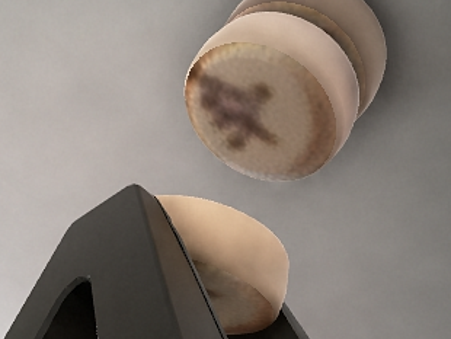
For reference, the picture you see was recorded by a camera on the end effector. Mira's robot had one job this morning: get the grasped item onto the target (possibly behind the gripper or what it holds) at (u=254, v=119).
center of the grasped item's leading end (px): [201, 240]
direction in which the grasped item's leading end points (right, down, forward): [0.30, -0.86, 0.42]
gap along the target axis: 18.9 mm
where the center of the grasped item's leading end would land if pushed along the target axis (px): [256, 163]

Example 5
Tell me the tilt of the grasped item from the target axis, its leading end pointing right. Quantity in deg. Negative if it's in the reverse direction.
-17

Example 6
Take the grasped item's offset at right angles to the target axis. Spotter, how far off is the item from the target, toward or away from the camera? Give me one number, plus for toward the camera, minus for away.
-7.4 mm

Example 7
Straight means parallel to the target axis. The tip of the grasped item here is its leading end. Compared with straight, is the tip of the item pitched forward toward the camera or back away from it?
The tip is pitched forward toward the camera.

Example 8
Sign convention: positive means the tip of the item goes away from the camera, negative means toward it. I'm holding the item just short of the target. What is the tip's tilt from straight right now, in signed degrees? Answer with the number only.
-6
